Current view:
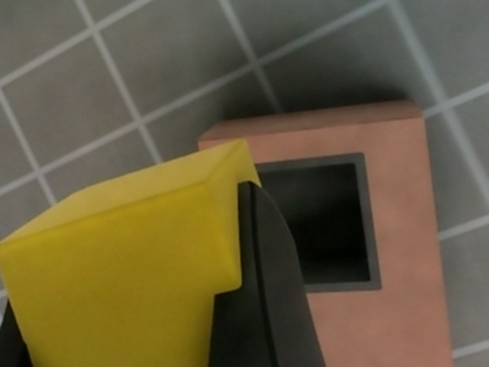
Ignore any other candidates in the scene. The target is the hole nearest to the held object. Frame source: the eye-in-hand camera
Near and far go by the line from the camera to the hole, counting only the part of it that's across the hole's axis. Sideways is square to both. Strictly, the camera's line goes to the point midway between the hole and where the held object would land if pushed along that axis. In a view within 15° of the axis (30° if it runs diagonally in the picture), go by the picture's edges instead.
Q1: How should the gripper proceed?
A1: Turn the held object 11 degrees clockwise, as seen from its tail end. Move the held object 20.3 mm right and 12.3 mm away from the camera. Then push it straight in.
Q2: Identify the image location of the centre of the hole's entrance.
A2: [299, 227]
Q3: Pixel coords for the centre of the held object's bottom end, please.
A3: [187, 251]
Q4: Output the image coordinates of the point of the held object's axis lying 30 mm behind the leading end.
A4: [137, 319]
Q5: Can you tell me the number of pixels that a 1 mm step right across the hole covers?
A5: 3.5
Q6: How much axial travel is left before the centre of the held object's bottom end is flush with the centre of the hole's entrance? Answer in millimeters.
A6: 81.4 mm
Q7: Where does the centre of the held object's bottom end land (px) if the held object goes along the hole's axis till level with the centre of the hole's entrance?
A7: [251, 161]
